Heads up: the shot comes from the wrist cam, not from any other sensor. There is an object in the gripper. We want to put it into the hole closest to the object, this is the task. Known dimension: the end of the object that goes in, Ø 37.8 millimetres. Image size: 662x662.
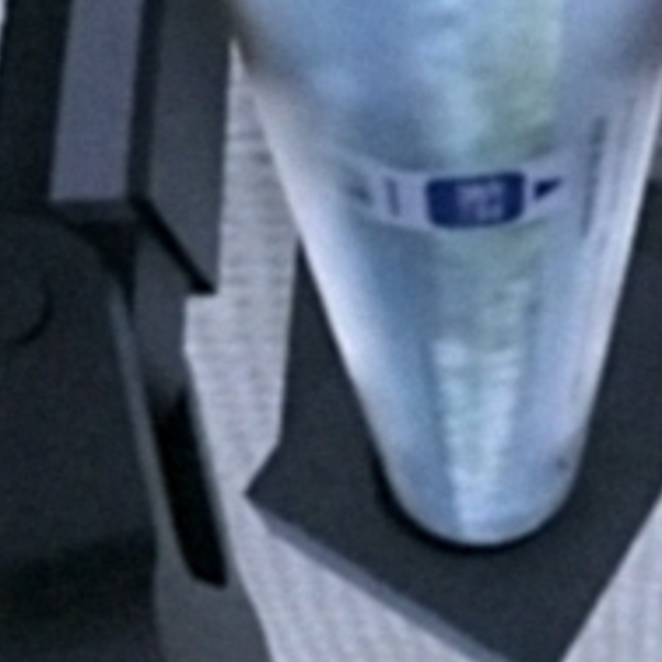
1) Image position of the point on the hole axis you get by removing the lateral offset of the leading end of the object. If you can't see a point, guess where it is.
[469, 450]
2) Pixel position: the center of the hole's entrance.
[469, 454]
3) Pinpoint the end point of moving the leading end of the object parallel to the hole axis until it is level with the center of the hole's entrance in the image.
[481, 454]
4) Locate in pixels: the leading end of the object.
[481, 449]
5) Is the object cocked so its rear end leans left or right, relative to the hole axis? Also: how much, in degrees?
1° left
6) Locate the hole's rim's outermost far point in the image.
[471, 357]
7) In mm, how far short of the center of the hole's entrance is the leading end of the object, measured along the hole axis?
Hard to tell at this size: probably 0 to 13 mm. A closer look would help.
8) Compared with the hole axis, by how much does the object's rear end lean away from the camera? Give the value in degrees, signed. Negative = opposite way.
-1
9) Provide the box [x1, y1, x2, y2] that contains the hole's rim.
[366, 357, 573, 556]
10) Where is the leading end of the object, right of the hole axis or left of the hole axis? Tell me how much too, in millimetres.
2.2 mm right
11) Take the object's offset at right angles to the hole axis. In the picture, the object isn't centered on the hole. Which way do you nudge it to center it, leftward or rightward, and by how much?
Leftward, 2.2 mm
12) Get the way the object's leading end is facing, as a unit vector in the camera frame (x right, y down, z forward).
[0.03, 0.38, 0.92]
